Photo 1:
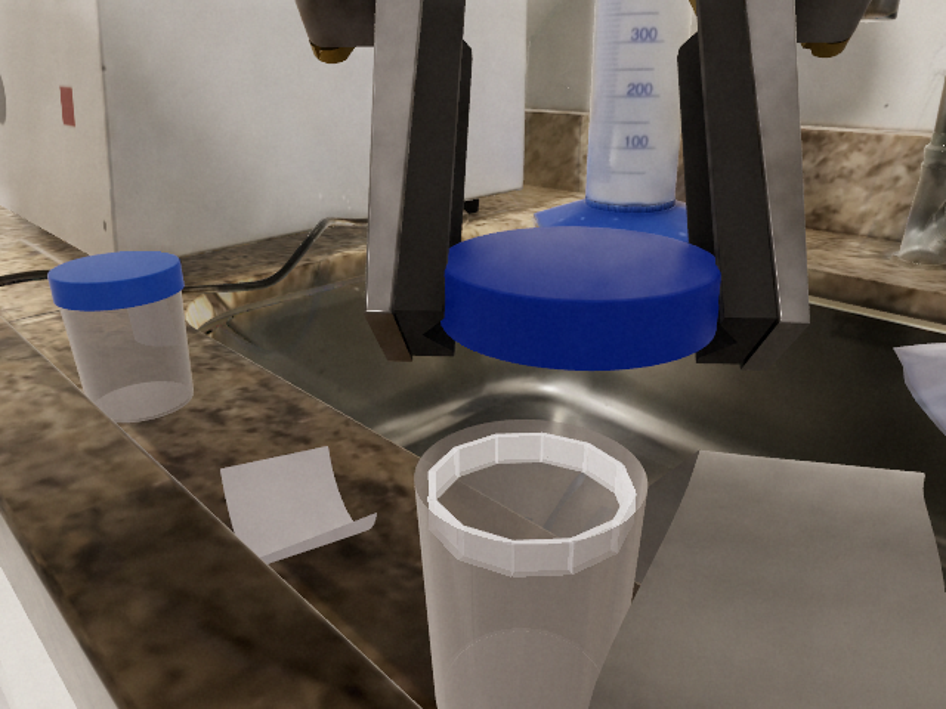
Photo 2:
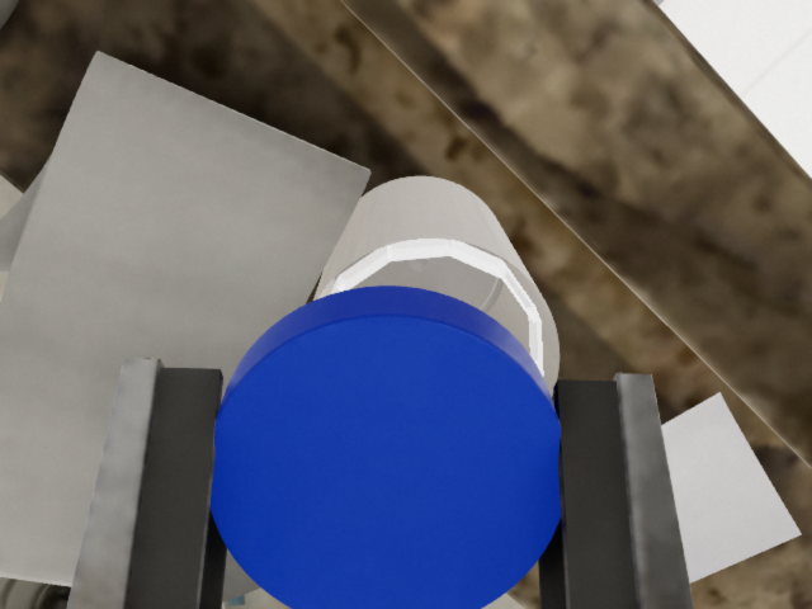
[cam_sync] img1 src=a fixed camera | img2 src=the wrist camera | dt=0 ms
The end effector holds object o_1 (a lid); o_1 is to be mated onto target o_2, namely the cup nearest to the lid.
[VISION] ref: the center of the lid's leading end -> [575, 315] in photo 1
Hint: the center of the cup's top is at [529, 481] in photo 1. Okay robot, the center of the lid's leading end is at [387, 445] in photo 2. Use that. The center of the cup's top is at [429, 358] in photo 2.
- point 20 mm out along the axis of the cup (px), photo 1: [531, 386]
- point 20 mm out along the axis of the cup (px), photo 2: [434, 412]
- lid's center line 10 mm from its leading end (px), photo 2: [387, 484]
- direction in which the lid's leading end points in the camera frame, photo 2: [-0.02, -0.35, 0.94]
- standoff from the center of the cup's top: 34.4 mm
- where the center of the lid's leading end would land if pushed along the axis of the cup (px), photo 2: [387, 345]
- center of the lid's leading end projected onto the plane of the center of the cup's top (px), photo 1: [567, 489]

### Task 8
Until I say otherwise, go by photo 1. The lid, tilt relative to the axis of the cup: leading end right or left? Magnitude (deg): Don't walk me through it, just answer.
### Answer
0°

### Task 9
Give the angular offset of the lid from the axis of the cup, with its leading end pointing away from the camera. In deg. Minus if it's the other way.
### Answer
0

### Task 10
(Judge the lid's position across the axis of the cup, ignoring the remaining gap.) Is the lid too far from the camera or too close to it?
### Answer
Too close to the camera, by 2.0 mm.

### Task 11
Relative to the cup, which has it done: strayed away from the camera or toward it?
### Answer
toward
